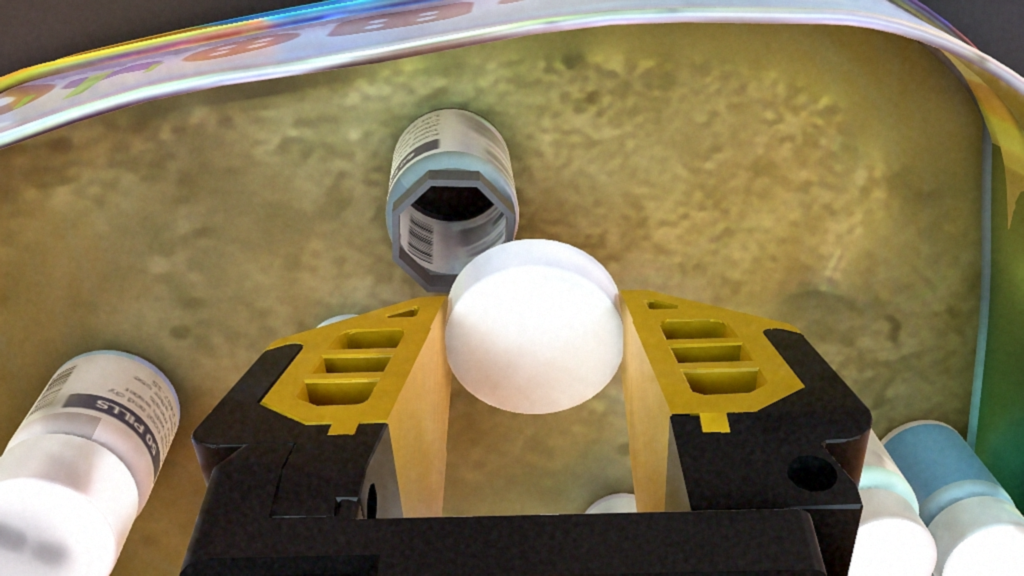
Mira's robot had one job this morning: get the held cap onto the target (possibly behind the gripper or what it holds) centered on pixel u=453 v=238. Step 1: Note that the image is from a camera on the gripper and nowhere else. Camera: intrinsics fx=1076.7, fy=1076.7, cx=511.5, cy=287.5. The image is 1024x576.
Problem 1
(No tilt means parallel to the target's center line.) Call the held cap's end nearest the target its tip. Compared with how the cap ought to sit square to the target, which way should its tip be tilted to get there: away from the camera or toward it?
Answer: Away from the camera
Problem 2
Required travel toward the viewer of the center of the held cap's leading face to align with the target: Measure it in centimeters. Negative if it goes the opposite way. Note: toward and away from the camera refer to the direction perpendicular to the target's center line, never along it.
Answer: 0.48
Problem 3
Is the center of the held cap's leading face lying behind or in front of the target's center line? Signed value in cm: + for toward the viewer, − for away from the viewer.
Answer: -0.48
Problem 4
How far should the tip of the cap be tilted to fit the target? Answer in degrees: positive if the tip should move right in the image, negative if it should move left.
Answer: -5°
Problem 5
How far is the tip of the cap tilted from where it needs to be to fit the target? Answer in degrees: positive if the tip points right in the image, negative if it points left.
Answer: +5°
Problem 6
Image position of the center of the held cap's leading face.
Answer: (534, 312)
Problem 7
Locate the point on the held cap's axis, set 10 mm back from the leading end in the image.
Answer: (534, 343)
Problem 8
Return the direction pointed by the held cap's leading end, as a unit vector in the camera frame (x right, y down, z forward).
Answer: [0.01, -0.55, 0.84]
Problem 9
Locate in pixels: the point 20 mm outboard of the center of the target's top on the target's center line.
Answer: (454, 276)
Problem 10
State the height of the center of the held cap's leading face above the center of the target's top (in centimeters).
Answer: 3.00 cm
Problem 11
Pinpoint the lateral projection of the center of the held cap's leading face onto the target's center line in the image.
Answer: (454, 297)
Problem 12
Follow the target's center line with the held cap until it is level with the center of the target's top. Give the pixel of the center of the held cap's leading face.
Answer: (523, 251)
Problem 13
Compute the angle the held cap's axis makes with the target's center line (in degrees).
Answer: 9°
